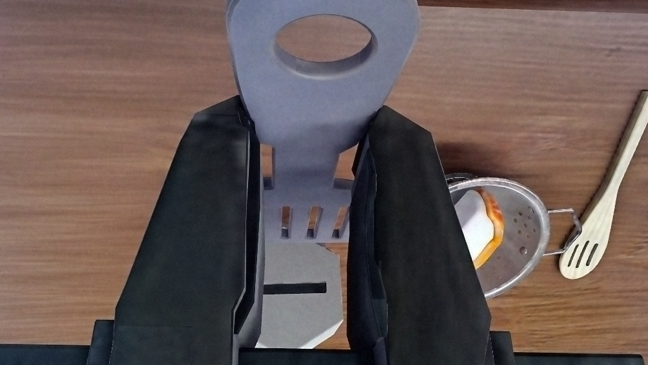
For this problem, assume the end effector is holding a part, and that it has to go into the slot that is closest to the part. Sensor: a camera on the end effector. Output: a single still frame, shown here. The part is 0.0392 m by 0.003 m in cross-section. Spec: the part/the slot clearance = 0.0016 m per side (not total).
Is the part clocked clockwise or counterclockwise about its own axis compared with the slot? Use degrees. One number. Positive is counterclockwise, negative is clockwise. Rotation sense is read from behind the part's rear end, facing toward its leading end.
-2
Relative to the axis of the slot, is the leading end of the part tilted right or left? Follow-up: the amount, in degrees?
1 deg right
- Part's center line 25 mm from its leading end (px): (300, 208)
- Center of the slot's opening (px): (284, 287)
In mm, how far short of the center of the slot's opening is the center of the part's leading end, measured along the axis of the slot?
Unclear when looking along the axis: about 113 to 140 mm. A look from the side would help.
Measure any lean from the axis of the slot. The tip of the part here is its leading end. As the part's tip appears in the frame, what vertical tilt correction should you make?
Tip tilted down
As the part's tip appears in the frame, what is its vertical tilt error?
Tip tilted up
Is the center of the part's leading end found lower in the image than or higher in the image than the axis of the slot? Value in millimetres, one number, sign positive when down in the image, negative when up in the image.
14.3
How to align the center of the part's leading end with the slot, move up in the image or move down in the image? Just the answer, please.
Up
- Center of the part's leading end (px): (296, 239)
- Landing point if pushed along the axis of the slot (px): (285, 316)
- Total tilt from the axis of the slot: 2 deg
